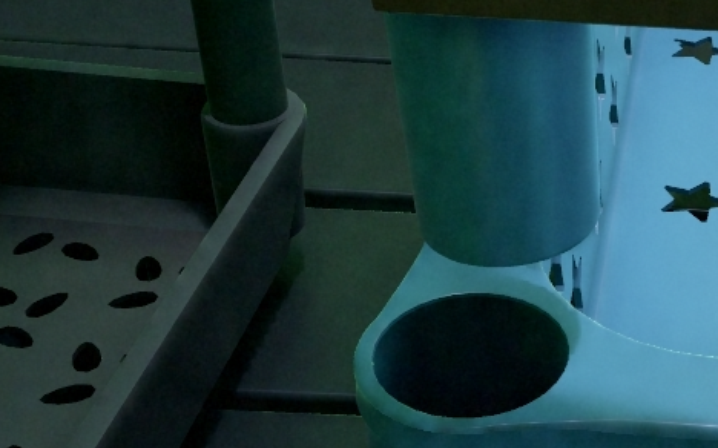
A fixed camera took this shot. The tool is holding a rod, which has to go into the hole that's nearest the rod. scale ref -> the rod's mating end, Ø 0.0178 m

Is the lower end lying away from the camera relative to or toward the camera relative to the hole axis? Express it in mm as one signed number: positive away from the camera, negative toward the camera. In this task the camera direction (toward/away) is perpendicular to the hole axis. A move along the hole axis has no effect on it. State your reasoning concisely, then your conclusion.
Lower end at (511, 224), hole at (471, 350)
Gap along the axis ≈ 14.1 mm
Pushed straight in, it lands at (512, 336)
Its miss has a component of 12.1 px away from the camera
Scale that way ≈ 6.26 px/mm
Offset = 12.1 / 6.26 = 1.9 mm
Answer: 1.9

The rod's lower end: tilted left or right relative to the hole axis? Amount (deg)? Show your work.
Lower end at (511, 224)
20 mm back along its center line: (492, 38)
If it were straight, that would be at (509, 41)
The difference has a component of 17.2 px left
At about 11.23 px/mm, that's 17.2 / 11.23 = 1.5 mm
Its top leans asin(1.5 / 20) = 4° that way, so its lower end points right
Answer: Right, 4 deg

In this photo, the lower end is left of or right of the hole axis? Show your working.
Lower end at (511, 224), hole at (471, 350)
Gap along the axis ≈ 14.1 mm
Pushed straight in, it lands at (512, 336)
Its miss has a component of 40.9 px right
Scale that way ≈ 9.96 px/mm
Offset = 40.9 / 9.96 = 4.1 mm
Answer: Right

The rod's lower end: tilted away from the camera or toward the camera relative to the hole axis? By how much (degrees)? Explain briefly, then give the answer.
If it were straight, the rod would be seen about 55° from end-on
It's seen about 58° from end-on
Its top leans 58 - 55 = 3° away from the camera, so its lower end points toward the camera
Answer: Toward, 3 deg
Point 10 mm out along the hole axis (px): (469, 271)
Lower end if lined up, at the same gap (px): (468, 236)
